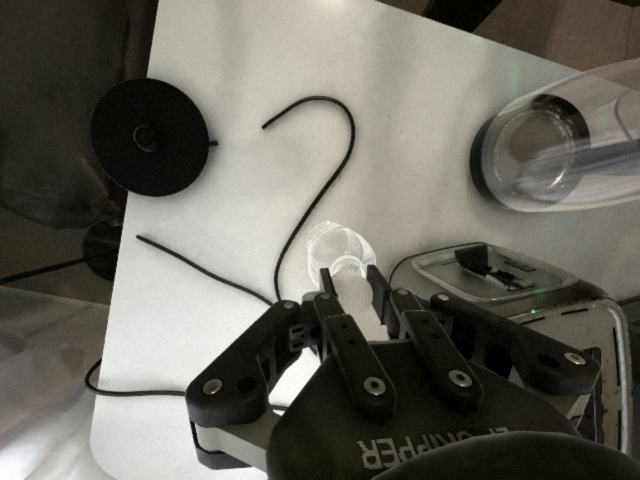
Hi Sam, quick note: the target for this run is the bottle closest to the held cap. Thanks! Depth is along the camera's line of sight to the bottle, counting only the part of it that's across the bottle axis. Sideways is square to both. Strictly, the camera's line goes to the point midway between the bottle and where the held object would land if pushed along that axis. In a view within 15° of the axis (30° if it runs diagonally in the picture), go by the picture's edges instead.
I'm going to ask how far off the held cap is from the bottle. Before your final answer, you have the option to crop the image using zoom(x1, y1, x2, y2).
zoom(300, 230, 400, 330)
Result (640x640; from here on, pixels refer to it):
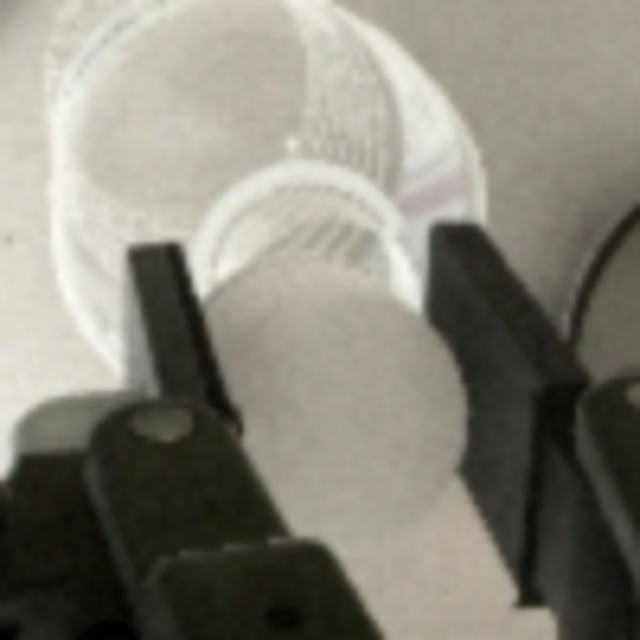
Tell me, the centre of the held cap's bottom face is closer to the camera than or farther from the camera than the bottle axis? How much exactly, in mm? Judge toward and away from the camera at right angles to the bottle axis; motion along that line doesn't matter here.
0.5 mm farther
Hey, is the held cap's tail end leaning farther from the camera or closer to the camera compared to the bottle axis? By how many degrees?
2° closer
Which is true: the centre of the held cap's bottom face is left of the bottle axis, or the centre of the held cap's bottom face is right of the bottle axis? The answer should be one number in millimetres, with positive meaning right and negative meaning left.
-6.3
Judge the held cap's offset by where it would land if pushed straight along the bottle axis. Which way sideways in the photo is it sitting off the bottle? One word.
left
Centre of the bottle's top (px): (326, 313)
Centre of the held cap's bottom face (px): (298, 377)
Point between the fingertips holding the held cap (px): (299, 320)
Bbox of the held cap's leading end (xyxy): [172, 251, 423, 502]
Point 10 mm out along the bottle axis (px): (343, 340)
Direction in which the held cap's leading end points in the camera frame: [-0.10, -0.07, 0.99]
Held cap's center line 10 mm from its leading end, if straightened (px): (315, 410)
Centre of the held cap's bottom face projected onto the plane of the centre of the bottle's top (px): (281, 343)
